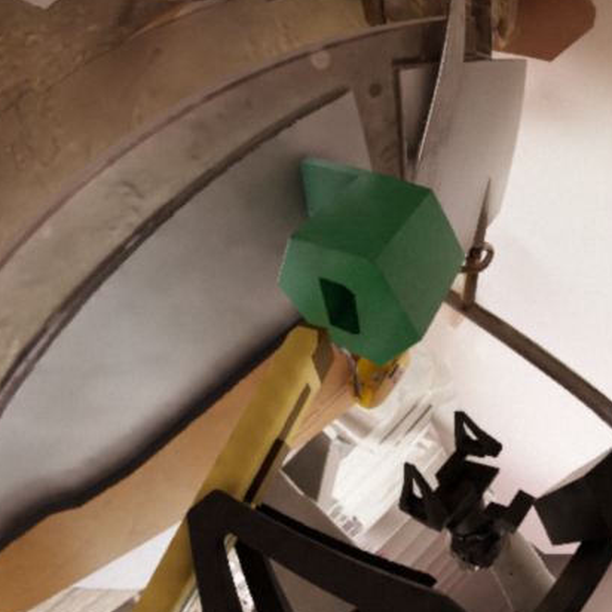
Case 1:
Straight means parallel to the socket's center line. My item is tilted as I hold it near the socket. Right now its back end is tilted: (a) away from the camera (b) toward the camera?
b
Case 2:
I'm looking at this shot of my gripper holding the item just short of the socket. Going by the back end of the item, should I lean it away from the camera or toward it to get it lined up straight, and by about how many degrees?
Away from the camera, 5°
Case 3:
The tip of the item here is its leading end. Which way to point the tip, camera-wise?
Toward the camera.
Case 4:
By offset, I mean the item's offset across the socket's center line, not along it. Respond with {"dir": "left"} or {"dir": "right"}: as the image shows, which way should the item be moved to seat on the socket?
{"dir": "left"}
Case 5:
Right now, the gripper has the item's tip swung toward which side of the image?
Left
